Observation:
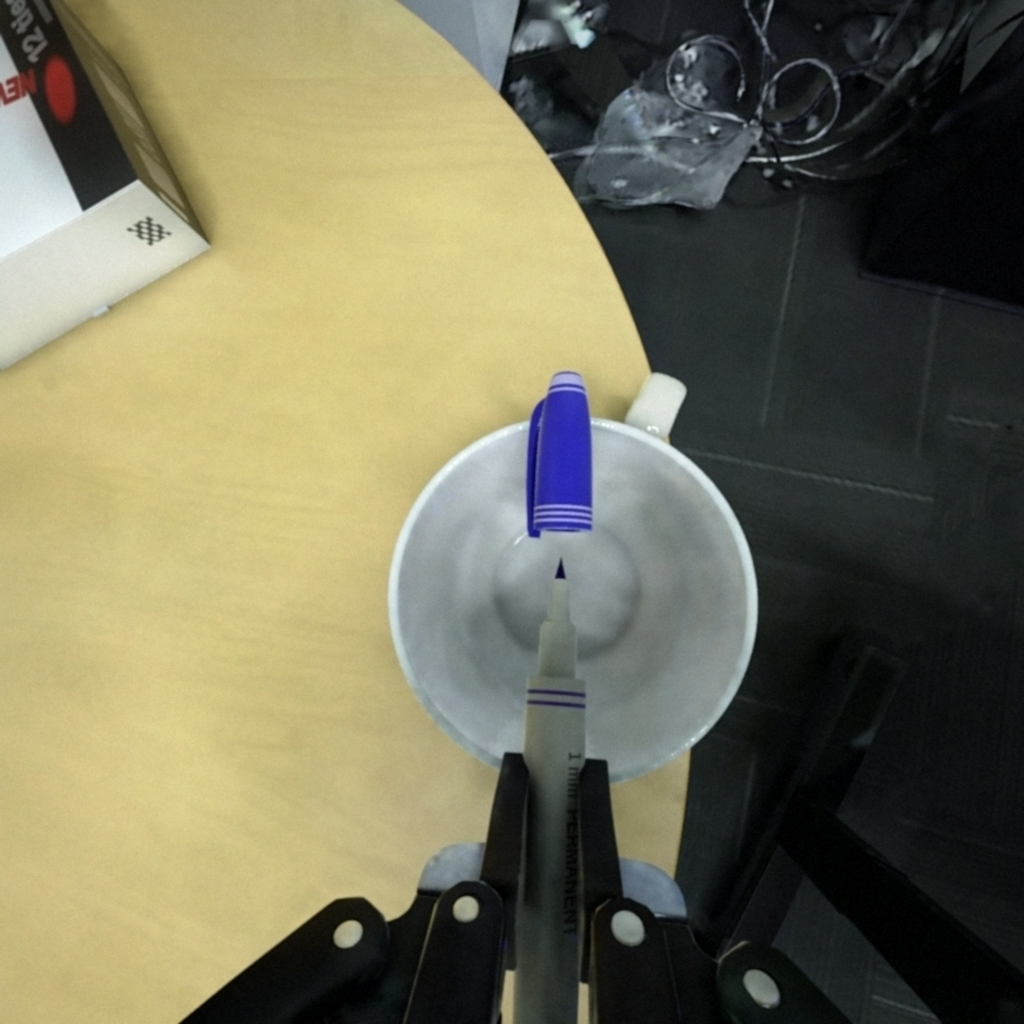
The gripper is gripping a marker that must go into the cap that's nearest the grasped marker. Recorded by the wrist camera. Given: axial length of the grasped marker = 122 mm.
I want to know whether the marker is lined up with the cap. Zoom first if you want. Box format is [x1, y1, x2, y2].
[470, 510, 630, 670]
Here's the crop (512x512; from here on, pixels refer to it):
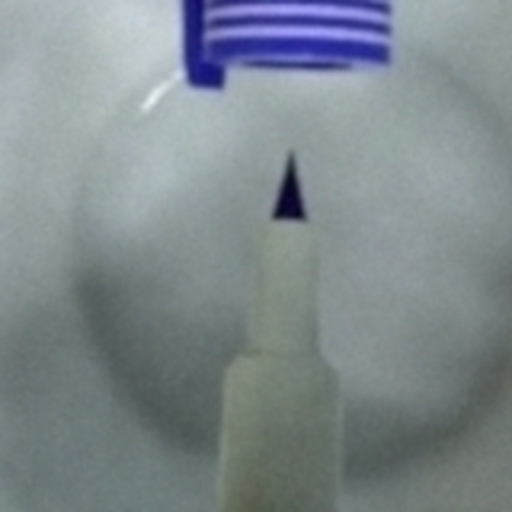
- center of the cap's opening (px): [296, 64]

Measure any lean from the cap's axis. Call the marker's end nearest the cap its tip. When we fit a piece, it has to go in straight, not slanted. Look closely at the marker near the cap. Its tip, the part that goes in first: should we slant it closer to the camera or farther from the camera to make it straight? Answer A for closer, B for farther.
A

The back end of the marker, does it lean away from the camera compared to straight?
No
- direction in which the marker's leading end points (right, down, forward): [0.07, -0.92, 0.38]
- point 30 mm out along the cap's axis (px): [289, 379]
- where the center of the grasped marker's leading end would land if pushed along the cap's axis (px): [293, 58]
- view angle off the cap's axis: 85°
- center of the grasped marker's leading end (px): [291, 144]
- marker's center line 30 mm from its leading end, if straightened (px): [283, 477]

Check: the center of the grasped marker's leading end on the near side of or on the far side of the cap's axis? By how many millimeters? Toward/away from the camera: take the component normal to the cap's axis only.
Can't tell exactly from this view: probably between 9.0 mm to the near side and 6.0 mm to the far side. I'd look again from closer, or from another side.
